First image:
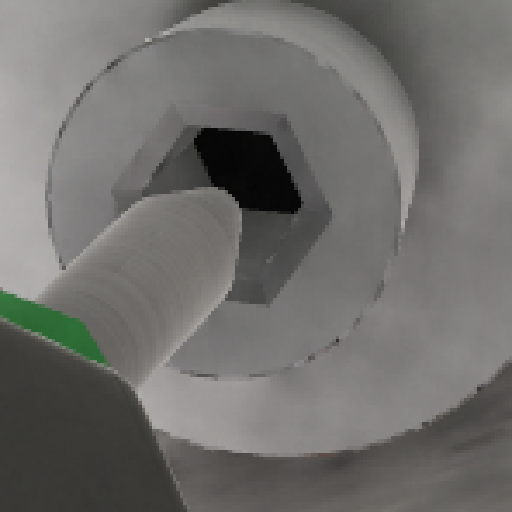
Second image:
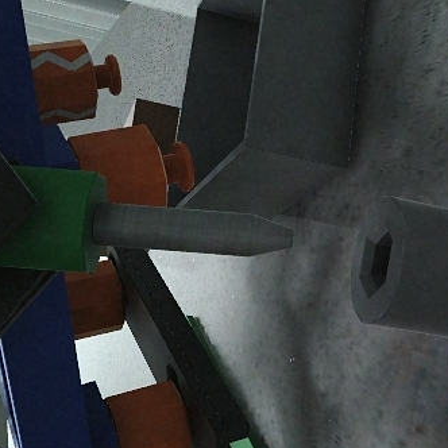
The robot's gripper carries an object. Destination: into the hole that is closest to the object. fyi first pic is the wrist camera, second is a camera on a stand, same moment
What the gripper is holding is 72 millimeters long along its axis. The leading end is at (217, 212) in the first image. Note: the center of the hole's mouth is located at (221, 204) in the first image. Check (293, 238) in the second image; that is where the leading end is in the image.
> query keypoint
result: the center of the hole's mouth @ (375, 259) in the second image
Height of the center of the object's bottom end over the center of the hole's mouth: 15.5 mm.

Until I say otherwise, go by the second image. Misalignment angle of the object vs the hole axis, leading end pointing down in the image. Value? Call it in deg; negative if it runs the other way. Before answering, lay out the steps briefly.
Leading end at (293, 238)
30 mm back along its center line: (108, 224)
If it were straight, that would be at (108, 203)
The difference has a component of 20.8 px down in the image
At about 6.39 px/mm, that's 20.8 / 6.39 = 3.3 mm
Its back end leans asin(3.3 / 30) = 6° that way, so its leading end points up in the image
Answer: -6

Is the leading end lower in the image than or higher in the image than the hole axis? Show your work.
Leading end at (293, 238), hole at (375, 259)
Gap along the axis ≈ 15.5 mm
Pushed straight in, it lands at (380, 255)
Its miss has a component of 4.9 px up in the image
Scale that way ≈ 5.96 px/mm
Offset = 4.9 / 5.96 = 0.8 mm
Answer: Higher

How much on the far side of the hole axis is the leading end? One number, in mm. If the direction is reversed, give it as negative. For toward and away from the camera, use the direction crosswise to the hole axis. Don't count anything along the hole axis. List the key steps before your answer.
Leading end at (293, 238), hole at (375, 259)
Gap along the axis ≈ 15.5 mm
Pushed straight in, it lands at (380, 255)
Its miss has a component of 4.0 px towards the camera
Scale that way ≈ 2.26 px/mm
Offset = 4.0 / 2.26 = 1.8 mm
Answer: -1.8

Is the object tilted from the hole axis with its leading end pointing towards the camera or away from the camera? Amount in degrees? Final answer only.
Towards, 19 degrees

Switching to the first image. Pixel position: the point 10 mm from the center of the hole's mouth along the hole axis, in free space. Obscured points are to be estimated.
(204, 224)

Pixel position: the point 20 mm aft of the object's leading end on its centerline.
(84, 345)

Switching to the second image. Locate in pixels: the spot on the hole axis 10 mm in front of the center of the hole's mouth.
(320, 249)

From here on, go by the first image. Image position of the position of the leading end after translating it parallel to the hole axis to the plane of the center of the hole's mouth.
(241, 180)

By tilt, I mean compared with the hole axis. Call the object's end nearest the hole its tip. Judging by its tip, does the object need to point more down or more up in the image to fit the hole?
down

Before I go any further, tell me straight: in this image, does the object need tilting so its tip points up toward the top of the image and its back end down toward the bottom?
No
